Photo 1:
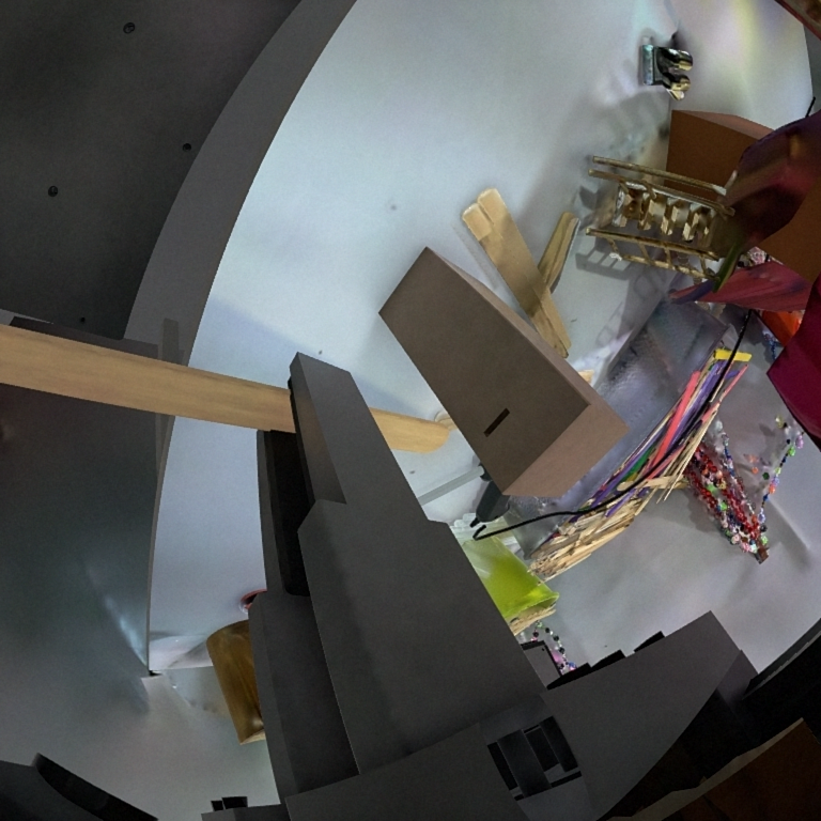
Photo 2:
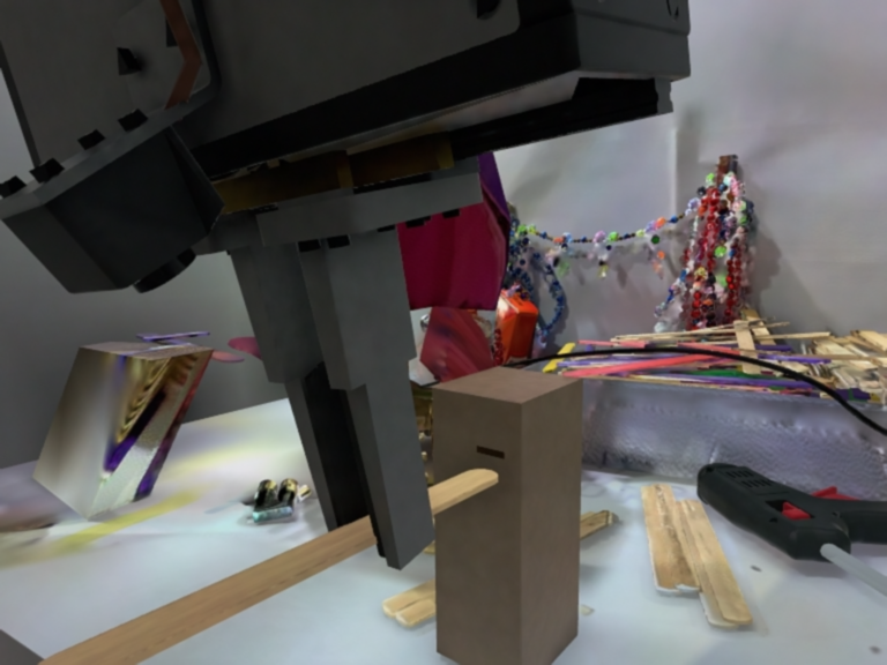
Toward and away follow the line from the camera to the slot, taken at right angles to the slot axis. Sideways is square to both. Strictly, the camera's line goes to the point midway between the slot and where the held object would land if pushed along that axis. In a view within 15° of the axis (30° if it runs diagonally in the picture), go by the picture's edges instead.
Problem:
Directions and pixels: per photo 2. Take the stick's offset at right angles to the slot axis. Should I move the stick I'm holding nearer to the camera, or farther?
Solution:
I should move it farther.
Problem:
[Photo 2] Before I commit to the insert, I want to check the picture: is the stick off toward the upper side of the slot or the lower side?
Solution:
It's off toward the lower side in the picture.
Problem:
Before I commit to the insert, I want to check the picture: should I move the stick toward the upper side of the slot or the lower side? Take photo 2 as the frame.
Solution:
Move it toward the upper side in the picture.
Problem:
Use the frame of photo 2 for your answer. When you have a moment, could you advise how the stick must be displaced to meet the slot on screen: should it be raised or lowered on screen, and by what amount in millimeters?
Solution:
Raised, 6 mm
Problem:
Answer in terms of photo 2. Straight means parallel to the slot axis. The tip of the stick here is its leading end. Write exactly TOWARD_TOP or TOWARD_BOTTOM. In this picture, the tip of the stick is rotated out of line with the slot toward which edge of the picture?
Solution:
TOWARD_BOTTOM
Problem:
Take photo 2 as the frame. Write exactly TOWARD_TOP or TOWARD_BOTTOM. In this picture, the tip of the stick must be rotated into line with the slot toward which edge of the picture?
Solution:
TOWARD_TOP
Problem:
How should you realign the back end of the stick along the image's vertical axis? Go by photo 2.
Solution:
Tilt it down
